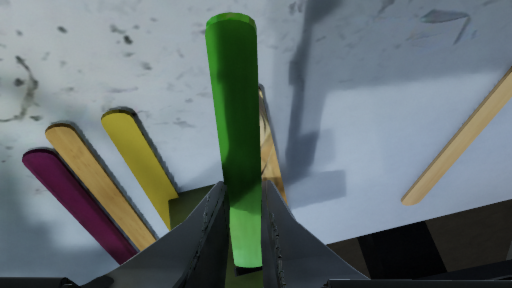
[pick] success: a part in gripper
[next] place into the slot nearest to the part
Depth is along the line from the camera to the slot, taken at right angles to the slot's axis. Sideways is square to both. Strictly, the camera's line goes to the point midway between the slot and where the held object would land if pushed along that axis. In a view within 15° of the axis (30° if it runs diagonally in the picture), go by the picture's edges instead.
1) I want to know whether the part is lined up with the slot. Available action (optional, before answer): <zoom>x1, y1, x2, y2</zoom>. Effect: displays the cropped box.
<zoom>190, 188, 290, 288</zoom>
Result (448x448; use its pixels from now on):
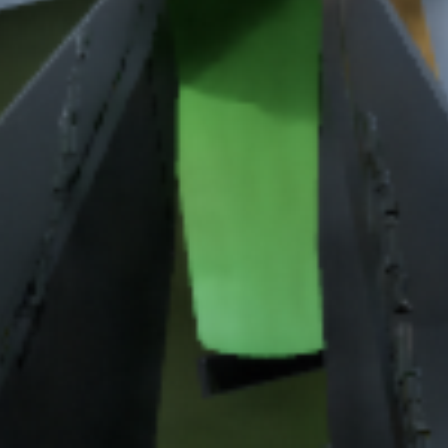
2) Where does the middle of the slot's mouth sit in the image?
[279, 358]
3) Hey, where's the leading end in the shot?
[267, 346]
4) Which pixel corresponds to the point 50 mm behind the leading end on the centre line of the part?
[250, 113]
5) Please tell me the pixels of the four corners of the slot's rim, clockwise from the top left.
[204, 358], [347, 322], [355, 359], [210, 395]
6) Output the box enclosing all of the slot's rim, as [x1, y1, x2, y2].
[204, 322, 355, 395]
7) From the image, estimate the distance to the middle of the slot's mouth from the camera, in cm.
21.1 cm
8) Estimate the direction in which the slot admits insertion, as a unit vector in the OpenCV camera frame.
[0.16, 0.59, 0.79]
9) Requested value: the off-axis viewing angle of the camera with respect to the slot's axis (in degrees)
25°
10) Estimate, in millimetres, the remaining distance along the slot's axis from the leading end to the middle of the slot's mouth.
3.8 mm
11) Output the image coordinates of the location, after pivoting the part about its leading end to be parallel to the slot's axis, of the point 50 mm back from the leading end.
[148, 74]
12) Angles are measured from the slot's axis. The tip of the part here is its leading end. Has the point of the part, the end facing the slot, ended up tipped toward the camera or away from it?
Away from it
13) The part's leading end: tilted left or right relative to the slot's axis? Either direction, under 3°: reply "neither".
Left
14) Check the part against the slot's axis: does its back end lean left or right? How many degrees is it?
Right, 6°
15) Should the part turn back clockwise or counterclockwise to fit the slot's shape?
counterclockwise
